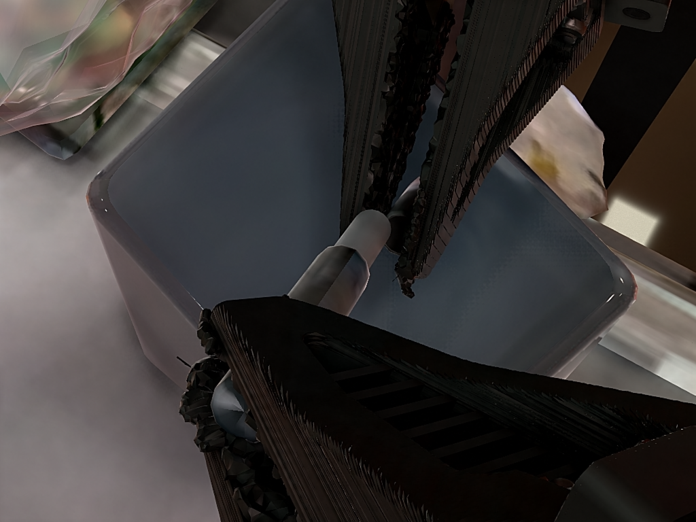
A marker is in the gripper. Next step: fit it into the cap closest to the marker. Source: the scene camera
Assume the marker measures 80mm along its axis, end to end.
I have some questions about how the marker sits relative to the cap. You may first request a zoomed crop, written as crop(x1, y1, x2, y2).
crop(320, 120, 510, 310)
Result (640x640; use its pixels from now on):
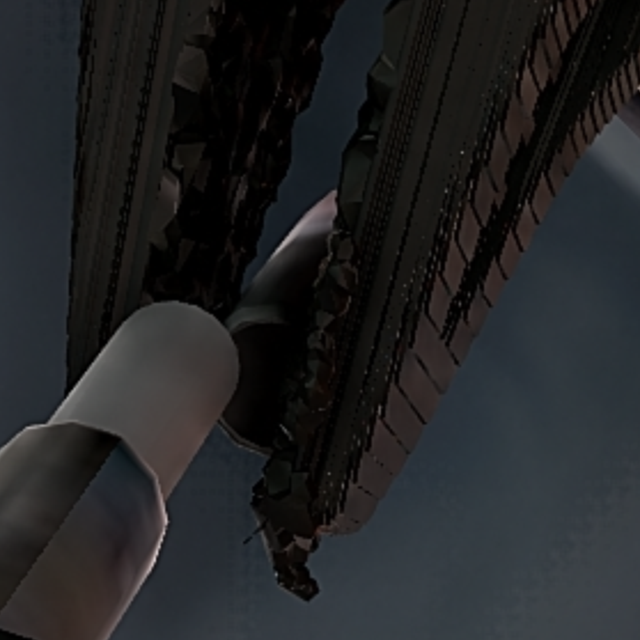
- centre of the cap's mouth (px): (275, 386)
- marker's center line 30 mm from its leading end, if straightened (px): (15, 561)
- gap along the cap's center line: 17.7 mm
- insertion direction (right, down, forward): [0.30, -0.38, 0.87]
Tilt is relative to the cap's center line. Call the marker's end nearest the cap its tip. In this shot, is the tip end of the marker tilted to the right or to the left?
It's tilted to the left.
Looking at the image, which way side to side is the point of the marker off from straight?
Left
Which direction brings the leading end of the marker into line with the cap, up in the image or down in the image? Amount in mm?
down, 8.1 mm
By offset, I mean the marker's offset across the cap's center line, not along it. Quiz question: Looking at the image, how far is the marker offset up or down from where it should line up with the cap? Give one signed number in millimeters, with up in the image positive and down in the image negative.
+8.1 mm
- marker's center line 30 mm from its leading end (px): (48, 545)
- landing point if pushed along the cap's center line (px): (253, 266)
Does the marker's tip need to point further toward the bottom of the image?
No
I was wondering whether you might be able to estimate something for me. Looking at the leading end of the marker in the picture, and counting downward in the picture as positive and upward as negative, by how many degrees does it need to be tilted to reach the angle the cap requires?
-2°
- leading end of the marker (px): (175, 363)
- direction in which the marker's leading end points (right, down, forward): [0.24, -0.35, 0.91]
